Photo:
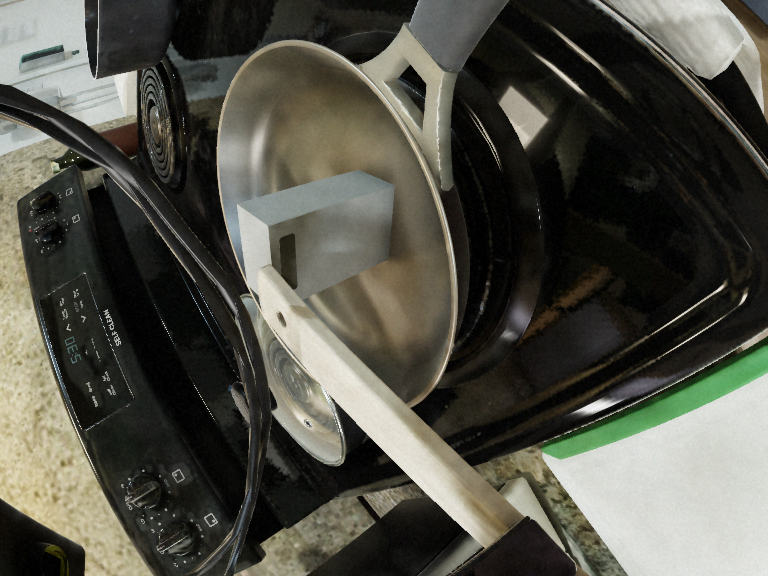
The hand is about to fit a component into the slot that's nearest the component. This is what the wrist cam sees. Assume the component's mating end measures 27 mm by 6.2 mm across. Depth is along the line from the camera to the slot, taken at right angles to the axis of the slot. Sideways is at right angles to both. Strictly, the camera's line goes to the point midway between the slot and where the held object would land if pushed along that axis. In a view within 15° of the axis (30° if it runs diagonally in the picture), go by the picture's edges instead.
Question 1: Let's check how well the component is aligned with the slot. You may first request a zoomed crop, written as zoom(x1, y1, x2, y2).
zoom(140, 200, 430, 490)
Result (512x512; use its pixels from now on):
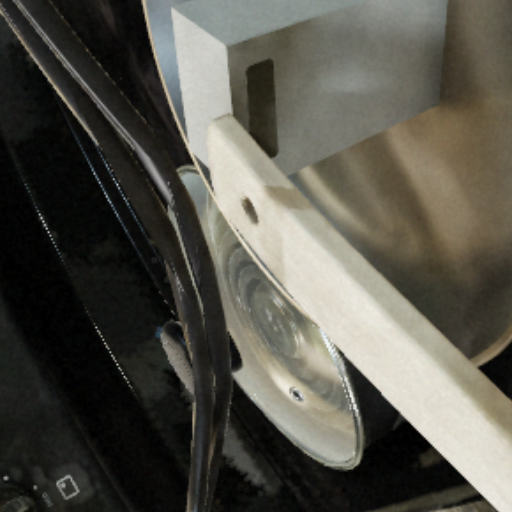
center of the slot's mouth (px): (262, 113)
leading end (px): (217, 152)
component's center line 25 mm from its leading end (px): (270, 215)
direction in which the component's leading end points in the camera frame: [-0.65, -0.54, 0.53]
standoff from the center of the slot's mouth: 1 mm
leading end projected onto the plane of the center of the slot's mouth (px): (214, 150)
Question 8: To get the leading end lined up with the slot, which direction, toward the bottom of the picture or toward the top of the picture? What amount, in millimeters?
up, 14 mm
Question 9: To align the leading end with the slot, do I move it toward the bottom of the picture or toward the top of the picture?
up
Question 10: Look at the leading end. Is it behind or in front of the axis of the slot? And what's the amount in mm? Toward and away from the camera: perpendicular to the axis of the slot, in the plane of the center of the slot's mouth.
in front, 4 mm
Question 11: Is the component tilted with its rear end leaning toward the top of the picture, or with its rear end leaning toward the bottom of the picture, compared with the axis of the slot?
down
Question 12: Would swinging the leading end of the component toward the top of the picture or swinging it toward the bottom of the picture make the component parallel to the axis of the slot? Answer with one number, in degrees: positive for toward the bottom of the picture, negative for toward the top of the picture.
6
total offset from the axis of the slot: 15 mm
